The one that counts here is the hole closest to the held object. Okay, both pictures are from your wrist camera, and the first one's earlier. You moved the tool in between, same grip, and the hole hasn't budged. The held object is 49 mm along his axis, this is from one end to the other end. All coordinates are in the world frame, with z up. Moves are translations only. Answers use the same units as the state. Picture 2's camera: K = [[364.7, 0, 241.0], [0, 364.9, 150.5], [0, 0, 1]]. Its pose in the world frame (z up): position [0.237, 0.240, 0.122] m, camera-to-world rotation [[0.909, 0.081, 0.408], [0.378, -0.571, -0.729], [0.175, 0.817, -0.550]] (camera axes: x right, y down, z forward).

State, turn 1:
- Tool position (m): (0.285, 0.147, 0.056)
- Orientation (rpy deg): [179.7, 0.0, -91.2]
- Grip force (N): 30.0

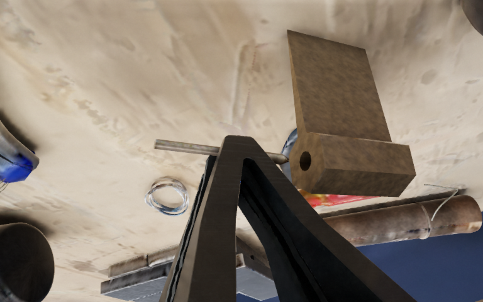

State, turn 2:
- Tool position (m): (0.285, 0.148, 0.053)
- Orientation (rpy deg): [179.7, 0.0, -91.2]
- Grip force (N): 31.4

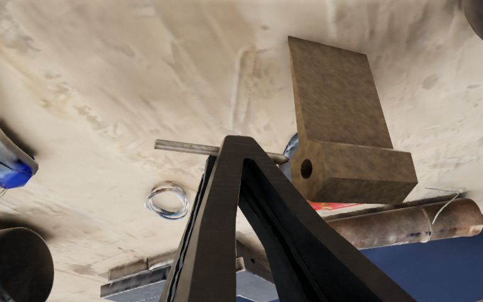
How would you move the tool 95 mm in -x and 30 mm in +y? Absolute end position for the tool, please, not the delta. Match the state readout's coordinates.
(0.190, 0.178, 0.053)
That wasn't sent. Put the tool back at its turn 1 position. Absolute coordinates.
(0.285, 0.147, 0.056)
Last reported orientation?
[179.7, 0.0, -91.2]
